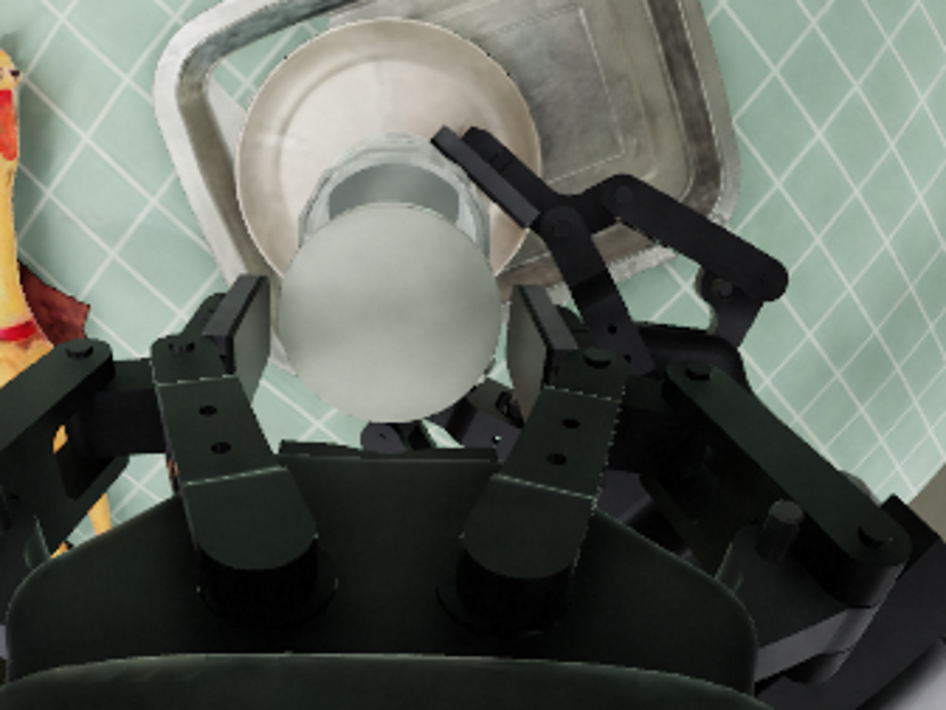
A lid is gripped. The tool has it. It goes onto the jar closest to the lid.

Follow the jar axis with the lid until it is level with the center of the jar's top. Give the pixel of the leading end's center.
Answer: (396, 301)
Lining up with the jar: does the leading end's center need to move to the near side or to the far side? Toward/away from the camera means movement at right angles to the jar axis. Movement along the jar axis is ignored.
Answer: Near side
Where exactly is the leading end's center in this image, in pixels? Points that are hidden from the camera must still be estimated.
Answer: (396, 312)
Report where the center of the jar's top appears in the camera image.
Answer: (394, 244)
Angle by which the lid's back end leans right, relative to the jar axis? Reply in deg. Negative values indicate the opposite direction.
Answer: -0.4
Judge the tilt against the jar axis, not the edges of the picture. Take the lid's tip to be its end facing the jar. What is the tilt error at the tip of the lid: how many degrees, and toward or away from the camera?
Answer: 10.6° away from the camera
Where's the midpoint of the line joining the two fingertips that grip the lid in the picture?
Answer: (389, 321)
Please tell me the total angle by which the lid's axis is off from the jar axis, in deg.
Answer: 10.6
